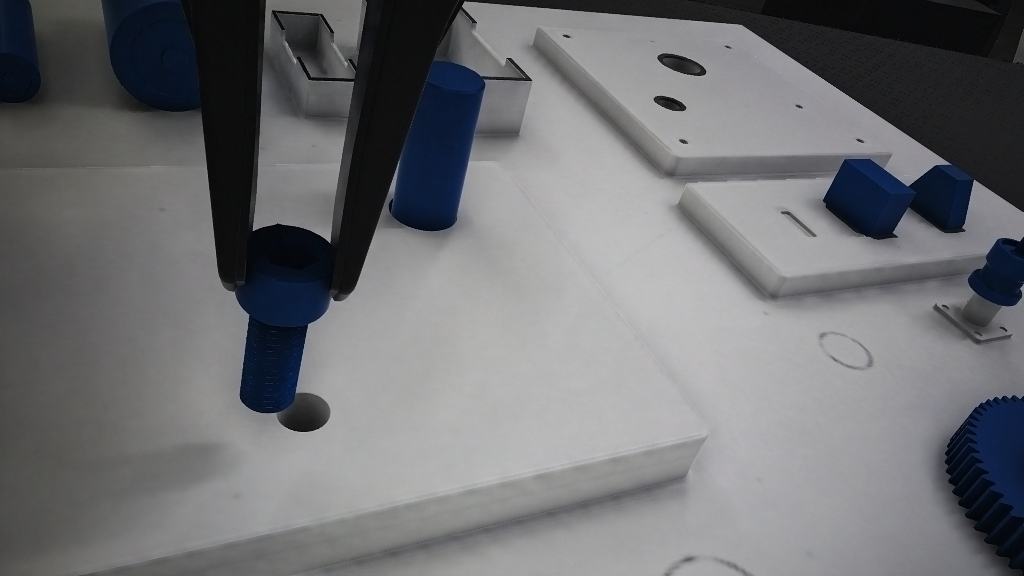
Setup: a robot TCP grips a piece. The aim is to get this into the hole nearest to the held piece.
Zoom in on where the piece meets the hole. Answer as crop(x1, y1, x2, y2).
crop(80, 236, 420, 576)
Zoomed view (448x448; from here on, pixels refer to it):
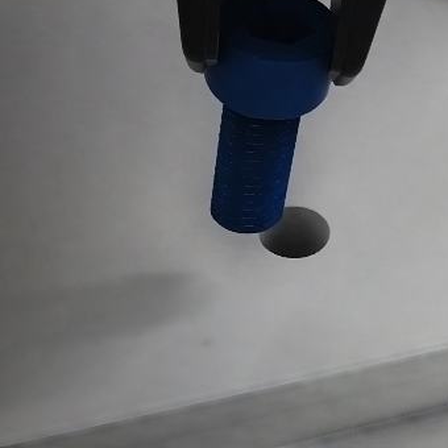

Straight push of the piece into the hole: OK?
No. Swing the piece's upper end 4 deg left, pivoting on its lower end. Move the piece 5.9 mm right and 8.6 mm to the far side. Then slide it straight in.
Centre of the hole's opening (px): (294, 231)
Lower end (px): (246, 210)
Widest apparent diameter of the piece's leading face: 73 px
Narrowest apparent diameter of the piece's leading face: 52 px
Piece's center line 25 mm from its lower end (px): (276, 44)
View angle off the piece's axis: 43 deg
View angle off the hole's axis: 43 deg
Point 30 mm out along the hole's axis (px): (314, 49)
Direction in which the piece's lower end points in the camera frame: [-0.30, 0.76, 0.58]
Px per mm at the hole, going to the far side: 5.6
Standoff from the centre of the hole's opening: 12.2 mm
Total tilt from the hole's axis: 4 deg
